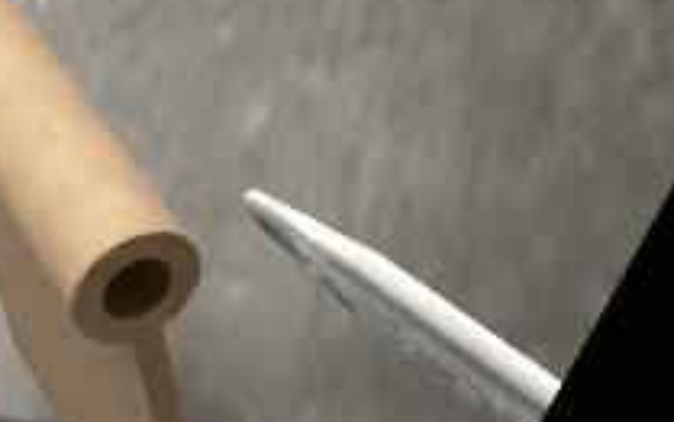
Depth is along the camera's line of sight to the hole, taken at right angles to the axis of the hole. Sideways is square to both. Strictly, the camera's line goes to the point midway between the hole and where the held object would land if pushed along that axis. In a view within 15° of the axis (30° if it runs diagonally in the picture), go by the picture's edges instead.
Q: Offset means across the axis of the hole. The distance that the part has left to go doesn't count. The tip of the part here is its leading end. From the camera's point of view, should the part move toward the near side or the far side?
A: Toward the far side.
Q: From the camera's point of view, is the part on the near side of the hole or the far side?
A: The near side.
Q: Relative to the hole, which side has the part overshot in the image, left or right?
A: Right
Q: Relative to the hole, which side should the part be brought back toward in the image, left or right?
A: Left
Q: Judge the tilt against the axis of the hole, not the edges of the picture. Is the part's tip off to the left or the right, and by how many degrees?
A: The left, 13.1°
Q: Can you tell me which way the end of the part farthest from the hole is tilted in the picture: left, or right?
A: Right
